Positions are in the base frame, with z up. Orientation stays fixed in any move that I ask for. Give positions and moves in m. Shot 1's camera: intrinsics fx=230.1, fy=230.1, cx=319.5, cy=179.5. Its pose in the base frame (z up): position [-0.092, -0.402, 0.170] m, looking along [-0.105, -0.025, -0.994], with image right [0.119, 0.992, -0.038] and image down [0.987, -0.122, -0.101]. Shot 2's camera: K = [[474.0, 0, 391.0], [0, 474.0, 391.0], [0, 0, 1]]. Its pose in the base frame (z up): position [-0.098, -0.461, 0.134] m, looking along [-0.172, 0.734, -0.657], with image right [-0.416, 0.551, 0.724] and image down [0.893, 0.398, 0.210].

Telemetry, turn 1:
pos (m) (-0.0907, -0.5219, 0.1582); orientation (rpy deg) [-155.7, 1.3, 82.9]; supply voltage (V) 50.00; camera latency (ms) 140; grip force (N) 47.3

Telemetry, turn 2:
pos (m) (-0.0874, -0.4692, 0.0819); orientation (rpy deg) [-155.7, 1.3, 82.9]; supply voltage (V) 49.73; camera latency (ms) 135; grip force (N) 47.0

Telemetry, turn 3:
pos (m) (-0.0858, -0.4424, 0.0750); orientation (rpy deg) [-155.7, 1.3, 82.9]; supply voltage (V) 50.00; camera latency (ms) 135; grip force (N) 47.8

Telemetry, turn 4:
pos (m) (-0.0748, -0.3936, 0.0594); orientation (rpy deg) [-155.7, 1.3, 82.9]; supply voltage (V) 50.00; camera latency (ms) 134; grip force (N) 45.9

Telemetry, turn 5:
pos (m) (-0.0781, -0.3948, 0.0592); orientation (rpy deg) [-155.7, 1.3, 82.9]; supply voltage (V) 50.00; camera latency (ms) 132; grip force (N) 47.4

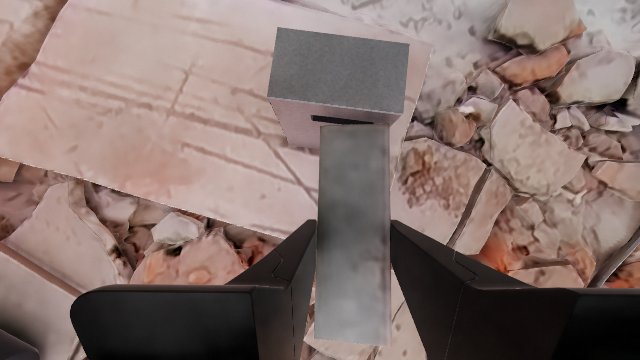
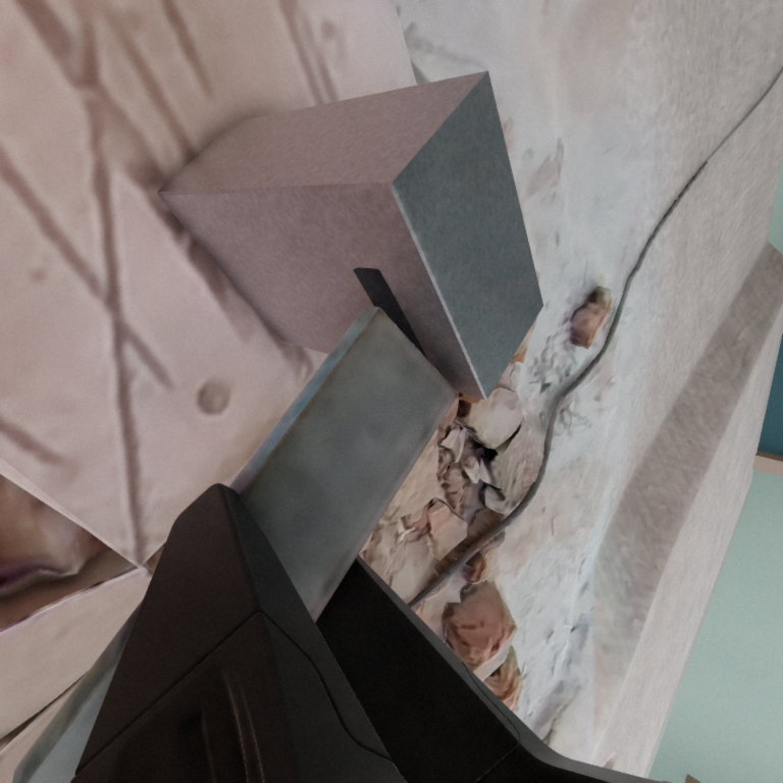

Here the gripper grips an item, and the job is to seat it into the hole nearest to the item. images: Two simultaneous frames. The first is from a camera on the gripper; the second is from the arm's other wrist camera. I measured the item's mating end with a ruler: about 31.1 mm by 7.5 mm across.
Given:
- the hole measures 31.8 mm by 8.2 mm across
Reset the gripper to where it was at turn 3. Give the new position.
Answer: (-0.0858, -0.4424, 0.0750)
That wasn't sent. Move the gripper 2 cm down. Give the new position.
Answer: (-0.0781, -0.3948, 0.0392)
